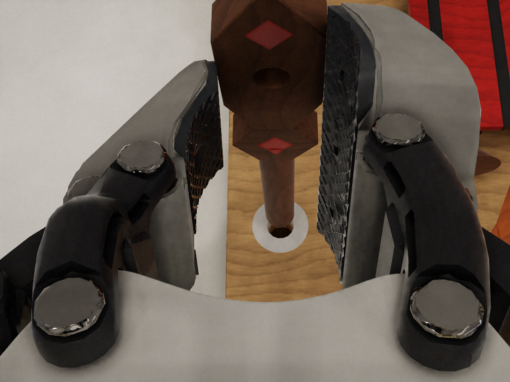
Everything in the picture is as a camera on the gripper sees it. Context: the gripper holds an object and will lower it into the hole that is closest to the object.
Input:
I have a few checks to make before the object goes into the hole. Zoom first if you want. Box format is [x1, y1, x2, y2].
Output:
[230, 180, 330, 280]
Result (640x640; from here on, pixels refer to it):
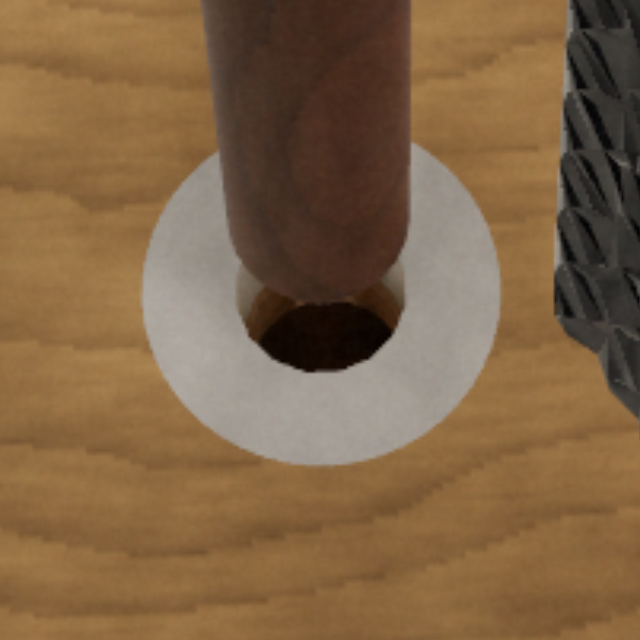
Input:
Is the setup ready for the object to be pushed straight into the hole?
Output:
Not yet. Swing the object's rear end 4 degrees toward the bottom of the picture, pivoting on its leading end. Move the object 2.8 mm toward the top of the picture. Then guide it straight in.
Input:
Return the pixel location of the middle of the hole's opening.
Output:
(320, 290)
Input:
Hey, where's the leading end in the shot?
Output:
(319, 237)
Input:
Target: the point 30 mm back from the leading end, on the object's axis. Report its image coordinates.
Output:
(309, 52)
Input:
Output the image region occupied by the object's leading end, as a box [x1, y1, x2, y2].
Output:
[242, 164, 397, 310]
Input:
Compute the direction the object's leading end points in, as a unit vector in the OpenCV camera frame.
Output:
[0.06, 0.37, 0.93]
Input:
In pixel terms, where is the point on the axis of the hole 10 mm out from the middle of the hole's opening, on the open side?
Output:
(316, 249)
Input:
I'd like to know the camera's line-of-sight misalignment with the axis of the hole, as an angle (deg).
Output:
15 degrees
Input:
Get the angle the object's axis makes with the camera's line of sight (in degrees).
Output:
19 degrees
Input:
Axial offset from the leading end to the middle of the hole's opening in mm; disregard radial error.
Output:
22.9 mm
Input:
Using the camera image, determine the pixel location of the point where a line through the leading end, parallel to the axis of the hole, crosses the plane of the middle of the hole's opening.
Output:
(328, 331)
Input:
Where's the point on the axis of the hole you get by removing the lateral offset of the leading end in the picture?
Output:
(311, 192)
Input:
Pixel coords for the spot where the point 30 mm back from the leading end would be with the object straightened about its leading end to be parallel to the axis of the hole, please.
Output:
(305, 84)
